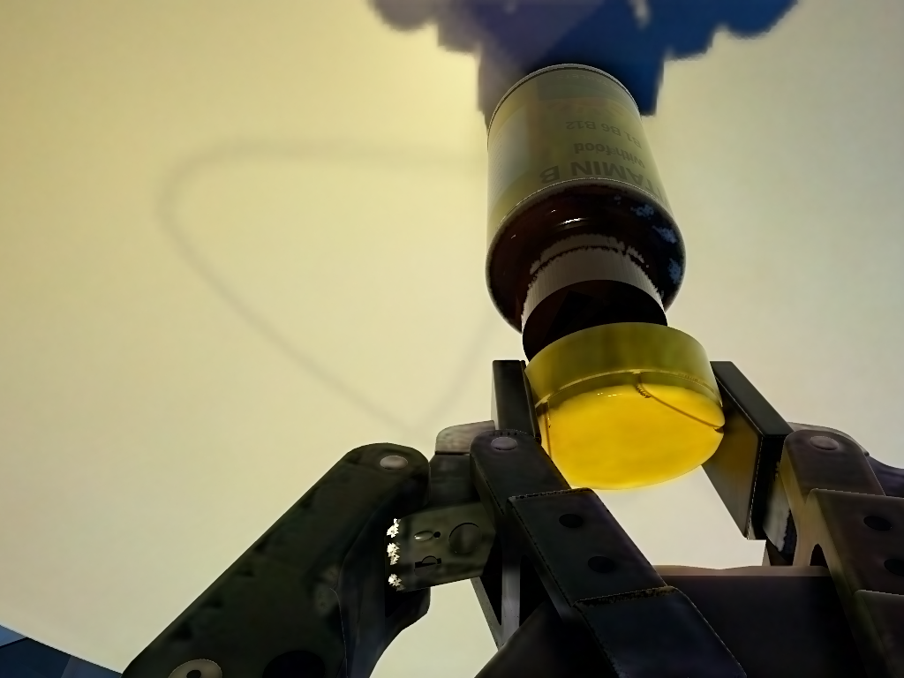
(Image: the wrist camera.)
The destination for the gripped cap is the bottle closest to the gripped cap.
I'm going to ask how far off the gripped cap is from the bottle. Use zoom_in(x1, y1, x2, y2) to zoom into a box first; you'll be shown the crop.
zoom_in(430, 150, 760, 480)
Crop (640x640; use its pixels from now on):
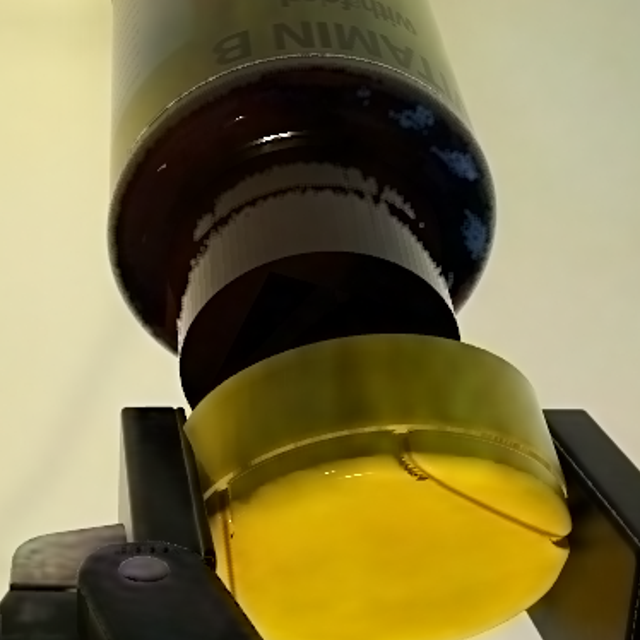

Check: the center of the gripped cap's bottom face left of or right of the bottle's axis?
right

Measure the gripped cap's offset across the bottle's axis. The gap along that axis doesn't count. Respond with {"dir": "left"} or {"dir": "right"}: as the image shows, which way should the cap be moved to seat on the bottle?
{"dir": "left"}

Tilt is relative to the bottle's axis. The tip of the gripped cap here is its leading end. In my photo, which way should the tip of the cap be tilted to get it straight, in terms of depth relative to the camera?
Away from the camera

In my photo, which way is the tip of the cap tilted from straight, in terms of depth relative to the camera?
Toward the camera

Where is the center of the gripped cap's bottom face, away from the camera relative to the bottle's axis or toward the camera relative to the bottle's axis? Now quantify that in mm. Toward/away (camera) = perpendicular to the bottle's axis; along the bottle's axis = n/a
away, 2.1 mm

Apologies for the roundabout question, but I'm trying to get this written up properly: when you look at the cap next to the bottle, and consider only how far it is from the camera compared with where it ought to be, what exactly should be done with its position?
Move it closer to the camera

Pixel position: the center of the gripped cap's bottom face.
[356, 443]

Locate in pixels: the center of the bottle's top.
[318, 364]

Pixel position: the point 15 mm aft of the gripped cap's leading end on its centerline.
[376, 563]

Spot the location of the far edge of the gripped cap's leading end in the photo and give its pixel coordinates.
[369, 531]

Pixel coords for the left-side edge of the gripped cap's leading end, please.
[179, 469]

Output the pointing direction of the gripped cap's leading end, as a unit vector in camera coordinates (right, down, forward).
[-0.01, -0.80, 0.60]

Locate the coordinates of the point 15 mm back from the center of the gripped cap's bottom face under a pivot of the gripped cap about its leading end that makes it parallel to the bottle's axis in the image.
[373, 543]
